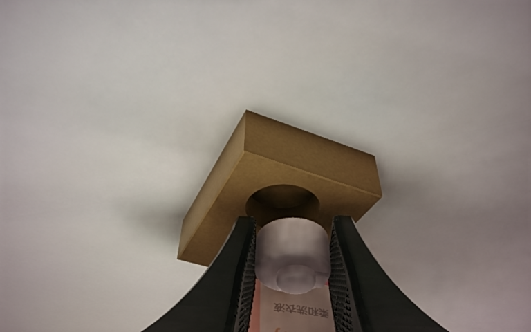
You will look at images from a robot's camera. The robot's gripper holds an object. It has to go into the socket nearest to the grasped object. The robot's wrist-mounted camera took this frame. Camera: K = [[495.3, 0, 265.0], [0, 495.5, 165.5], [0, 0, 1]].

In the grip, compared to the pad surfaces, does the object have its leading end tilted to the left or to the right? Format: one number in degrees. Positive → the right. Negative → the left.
-2
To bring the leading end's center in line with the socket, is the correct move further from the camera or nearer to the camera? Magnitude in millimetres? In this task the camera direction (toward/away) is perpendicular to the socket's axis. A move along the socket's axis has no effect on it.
Nearer, 4.4 mm
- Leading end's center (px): [292, 238]
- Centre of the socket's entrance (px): [282, 209]
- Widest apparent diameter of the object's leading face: 72 px
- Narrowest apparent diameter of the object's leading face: 42 px
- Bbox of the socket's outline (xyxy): [245, 184, 320, 231]
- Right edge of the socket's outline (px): [320, 208]
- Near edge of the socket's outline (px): [281, 184]
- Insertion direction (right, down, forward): [0.01, -0.73, 0.68]
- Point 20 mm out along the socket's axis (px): [283, 256]
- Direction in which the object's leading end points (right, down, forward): [0.02, -0.73, 0.69]
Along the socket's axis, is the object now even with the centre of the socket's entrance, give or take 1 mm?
No
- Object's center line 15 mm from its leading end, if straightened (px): [293, 275]
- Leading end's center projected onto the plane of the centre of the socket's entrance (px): [291, 216]
